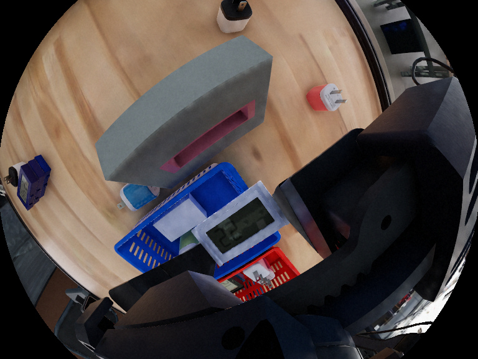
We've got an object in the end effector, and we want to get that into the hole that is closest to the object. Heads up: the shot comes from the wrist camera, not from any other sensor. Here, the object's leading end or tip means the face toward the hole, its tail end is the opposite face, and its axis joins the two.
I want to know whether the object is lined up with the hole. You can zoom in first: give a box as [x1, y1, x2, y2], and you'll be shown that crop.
[60, 10, 300, 250]
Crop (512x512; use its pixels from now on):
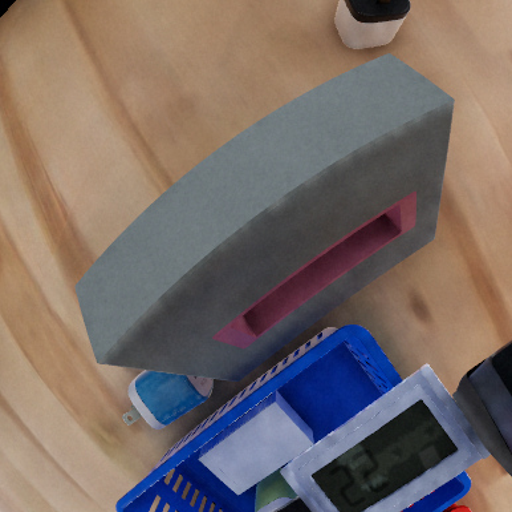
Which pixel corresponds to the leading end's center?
[352, 418]
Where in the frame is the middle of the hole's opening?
[320, 273]
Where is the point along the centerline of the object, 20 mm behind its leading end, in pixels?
[389, 467]
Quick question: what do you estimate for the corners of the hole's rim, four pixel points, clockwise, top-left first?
[229, 326], [400, 203], [401, 232], [255, 337]
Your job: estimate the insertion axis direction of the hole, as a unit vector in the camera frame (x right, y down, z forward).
[-0.58, -0.80, 0.13]
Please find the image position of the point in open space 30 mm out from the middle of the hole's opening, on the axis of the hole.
[374, 348]
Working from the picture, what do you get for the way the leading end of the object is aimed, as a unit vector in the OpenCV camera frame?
[-0.59, -0.81, 0.03]
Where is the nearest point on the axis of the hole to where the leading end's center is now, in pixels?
[399, 382]
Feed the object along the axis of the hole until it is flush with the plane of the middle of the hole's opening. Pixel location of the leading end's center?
[281, 313]
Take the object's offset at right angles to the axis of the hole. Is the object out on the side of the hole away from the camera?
Yes
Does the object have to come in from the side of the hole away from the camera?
Yes
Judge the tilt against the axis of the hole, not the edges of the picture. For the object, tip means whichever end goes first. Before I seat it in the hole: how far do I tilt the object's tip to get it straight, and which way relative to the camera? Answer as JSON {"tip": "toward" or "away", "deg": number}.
{"tip": "away", "deg": 6}
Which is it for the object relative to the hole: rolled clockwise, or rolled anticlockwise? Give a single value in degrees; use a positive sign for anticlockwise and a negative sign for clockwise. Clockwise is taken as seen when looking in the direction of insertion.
+7
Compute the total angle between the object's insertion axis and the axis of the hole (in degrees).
6
